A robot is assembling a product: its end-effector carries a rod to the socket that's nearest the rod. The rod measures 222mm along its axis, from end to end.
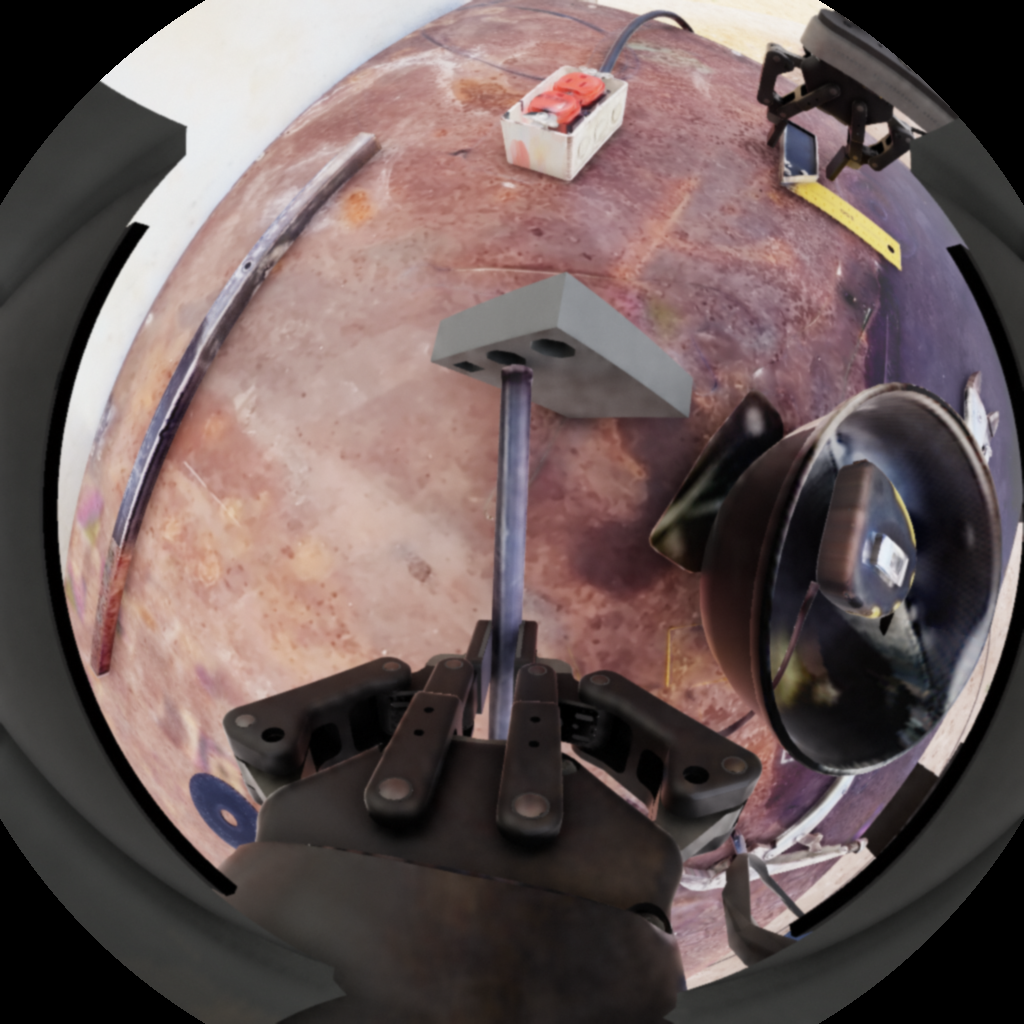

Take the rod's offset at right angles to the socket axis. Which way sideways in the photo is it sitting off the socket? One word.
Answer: right
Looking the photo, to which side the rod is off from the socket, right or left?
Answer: Right
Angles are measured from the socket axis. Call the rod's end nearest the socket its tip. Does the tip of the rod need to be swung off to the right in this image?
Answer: Yes.
